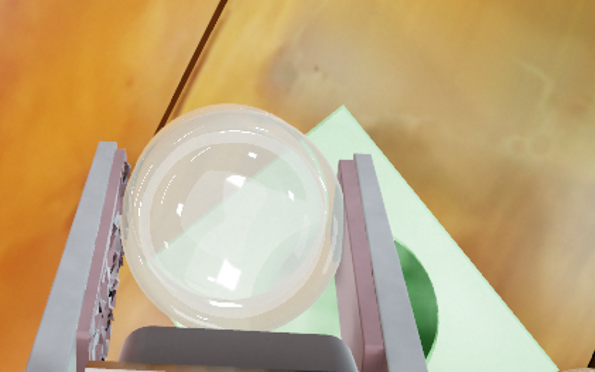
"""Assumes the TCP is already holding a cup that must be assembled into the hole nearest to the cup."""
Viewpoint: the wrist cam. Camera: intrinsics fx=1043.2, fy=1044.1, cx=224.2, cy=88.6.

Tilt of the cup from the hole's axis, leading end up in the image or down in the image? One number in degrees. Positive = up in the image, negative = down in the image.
8
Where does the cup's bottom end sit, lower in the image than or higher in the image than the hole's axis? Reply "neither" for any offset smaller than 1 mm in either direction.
Higher
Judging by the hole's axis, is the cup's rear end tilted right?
Yes
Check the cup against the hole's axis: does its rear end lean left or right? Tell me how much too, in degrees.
Right, 11°
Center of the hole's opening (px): (342, 315)
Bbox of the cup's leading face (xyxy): [127, 103, 328, 305]
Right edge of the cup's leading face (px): (328, 201)
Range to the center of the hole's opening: 29.0 cm
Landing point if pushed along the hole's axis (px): (251, 214)
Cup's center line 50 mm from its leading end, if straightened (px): (182, 184)
